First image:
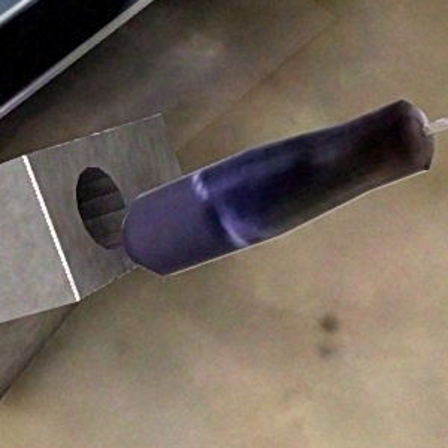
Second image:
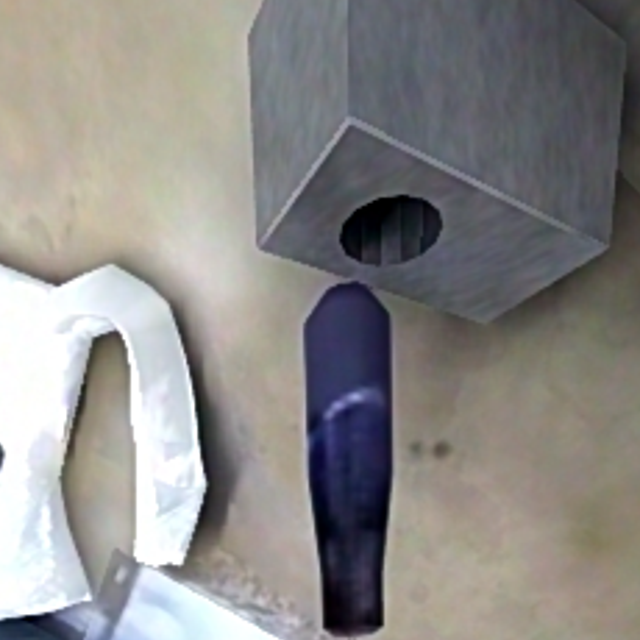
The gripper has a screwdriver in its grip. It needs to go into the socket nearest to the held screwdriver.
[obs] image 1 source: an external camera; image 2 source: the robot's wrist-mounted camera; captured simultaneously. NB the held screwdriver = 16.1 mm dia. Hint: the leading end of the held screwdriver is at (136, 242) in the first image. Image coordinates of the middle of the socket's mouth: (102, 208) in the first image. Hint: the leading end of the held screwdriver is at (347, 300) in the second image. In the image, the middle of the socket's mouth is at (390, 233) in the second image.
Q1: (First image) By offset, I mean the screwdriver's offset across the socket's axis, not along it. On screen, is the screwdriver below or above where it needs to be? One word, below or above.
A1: below

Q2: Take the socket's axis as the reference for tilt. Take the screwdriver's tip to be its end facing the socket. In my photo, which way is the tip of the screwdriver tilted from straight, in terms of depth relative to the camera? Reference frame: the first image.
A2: Away from the camera

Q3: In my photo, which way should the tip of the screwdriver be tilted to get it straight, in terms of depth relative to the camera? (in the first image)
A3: Toward the camera

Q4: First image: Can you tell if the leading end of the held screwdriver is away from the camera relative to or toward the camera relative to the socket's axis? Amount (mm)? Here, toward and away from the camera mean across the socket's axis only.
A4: 3 mm toward

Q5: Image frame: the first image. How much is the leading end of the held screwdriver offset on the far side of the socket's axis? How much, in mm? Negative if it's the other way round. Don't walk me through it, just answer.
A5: -3

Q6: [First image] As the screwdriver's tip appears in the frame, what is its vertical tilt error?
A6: Tip tilted down

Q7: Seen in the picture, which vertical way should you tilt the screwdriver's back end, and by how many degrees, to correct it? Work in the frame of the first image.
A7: Down, 3.4°
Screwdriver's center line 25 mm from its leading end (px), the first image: (249, 199)
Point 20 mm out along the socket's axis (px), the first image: (190, 179)
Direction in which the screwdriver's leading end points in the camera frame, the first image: [-0.80, 0.27, 0.53]
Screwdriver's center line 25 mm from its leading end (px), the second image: (349, 454)
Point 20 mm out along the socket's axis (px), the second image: (389, 373)
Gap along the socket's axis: 7 mm
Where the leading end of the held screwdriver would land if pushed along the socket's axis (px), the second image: (346, 256)
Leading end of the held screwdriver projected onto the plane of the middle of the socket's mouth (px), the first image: (108, 250)
